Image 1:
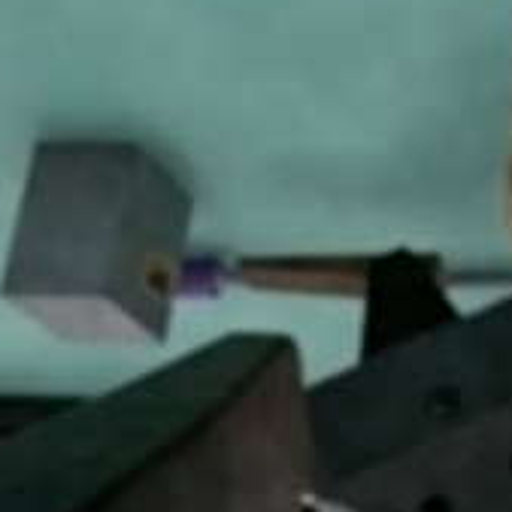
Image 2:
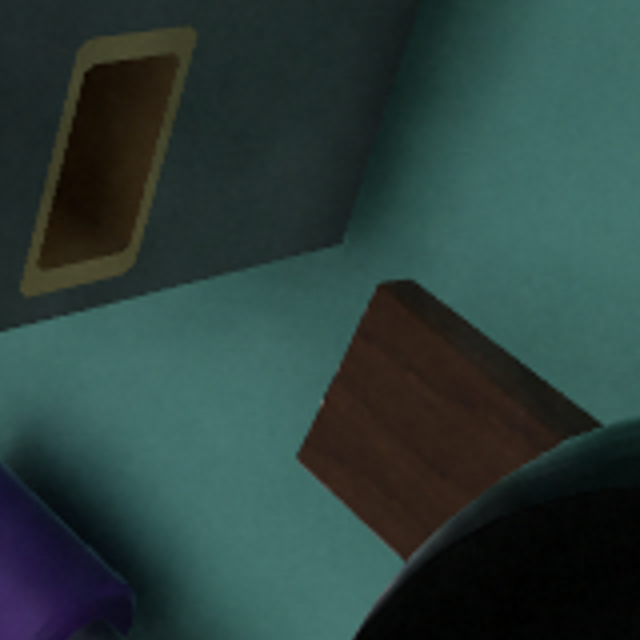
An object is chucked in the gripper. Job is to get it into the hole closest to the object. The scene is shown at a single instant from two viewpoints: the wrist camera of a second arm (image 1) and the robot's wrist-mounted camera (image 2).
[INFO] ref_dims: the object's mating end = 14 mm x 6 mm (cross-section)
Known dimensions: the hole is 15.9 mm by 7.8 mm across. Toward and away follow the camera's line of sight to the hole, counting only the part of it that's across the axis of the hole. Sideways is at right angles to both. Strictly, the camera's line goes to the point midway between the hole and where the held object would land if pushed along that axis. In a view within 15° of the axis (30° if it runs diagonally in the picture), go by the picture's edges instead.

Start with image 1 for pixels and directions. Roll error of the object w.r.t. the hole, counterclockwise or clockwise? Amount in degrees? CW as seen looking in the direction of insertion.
clockwise, 9 degrees
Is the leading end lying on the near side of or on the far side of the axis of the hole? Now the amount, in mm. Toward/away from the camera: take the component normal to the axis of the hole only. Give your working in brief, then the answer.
Image 1: leading end at (243, 273), hole at (159, 277)
Image 2: leading end at (349, 367), hole at (108, 162)
Let g be the gap along the axis, d the offset away from image 1's camera, and s the offset downward in image 1
s ≈ -1.7 mm
In image 1 it looks 21.4 mm out along the axis: 0.92 g + 0.39 d = 21.4
In image 2 it looks 0.3 mm across the axis (down is positive): 0.55 d + 0.83 s = 0.3
Solving: g = 21.9 mm, d = 3.1 mm
Answer: far side, 3.1 mm
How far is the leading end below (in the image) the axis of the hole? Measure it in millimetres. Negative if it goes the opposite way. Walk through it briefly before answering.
Leading end at (243, 273), hole at (159, 277)
Gap along the axis ≈ 22.0 mm
Pushed straight in, it lands at (164, 271)
Its miss has a component of 6.5 px toward the top of the picture
Scale that way ≈ 3.82 px/mm
Offset = 6.5 / 3.82 = 1.7 mm
Answer: -1.7
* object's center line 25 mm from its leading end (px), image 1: (335, 275)
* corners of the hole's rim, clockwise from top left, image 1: (151, 253), (173, 273), (167, 301), (145, 282)
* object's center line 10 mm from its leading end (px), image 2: (459, 459)
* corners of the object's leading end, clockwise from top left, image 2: (374, 277), (411, 273), (326, 452), (288, 460)
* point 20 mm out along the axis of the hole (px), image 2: (310, 329)
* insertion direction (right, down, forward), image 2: [-0.74, -0.55, 0.40]
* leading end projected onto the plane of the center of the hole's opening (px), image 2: (130, 186)
